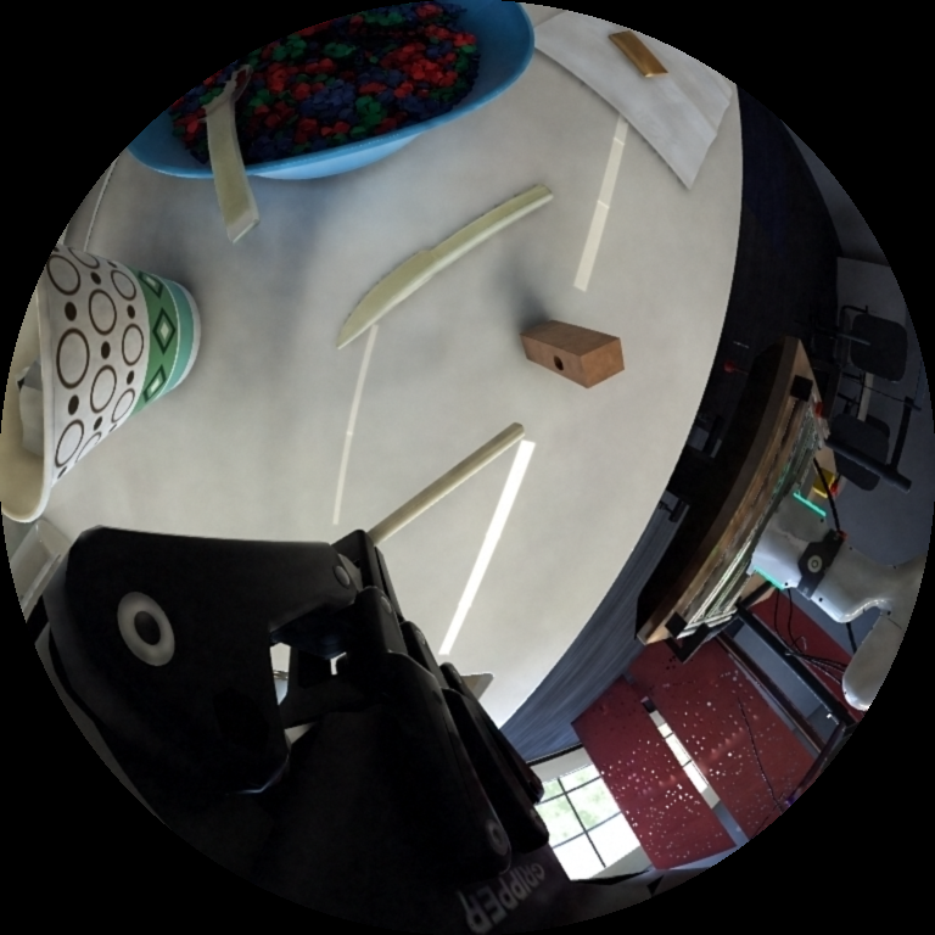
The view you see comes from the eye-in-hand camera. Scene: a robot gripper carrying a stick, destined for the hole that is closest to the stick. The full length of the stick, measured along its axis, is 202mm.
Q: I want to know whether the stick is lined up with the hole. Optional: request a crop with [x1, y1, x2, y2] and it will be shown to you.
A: [430, 270, 610, 450]
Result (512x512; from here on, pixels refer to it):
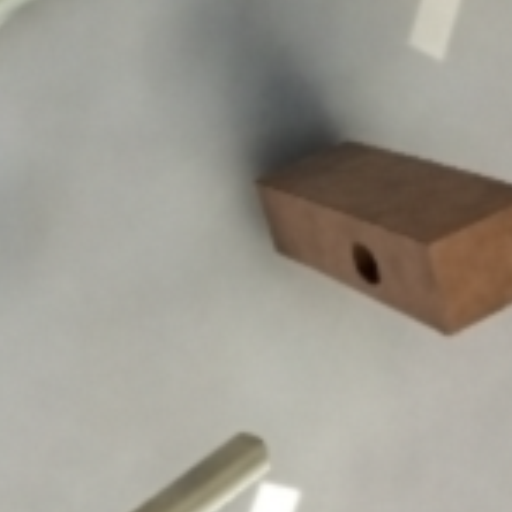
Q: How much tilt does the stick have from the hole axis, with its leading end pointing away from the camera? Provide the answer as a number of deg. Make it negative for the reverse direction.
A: 16
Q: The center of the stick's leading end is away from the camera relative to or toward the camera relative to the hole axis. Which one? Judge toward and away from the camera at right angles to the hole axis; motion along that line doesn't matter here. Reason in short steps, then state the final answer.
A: Leading end at [256, 448], hole at [365, 263]
Gap along the axis ≈ 32.3 mm
Pushed straight in, it lands at [423, 358]
Its miss has a component of 7.7 px toward the camera
Scale that way ≈ 2.68 px/mm
Offset = 7.7 / 2.68 = 2.9 mm
Answer: toward
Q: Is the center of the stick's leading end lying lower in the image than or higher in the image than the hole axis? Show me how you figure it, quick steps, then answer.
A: Leading end at [256, 448], hole at [365, 263]
Gap along the axis ≈ 32.3 mm
Pushed straight in, it lands at [423, 358]
Its miss has a component of 110.8 px down in the image
Scale that way ≈ 6.16 px/mm
Offset = 110.8 / 6.16 = 18.0 mm
Answer: lower
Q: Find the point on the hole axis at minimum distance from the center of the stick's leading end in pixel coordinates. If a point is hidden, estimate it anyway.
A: [197, 347]
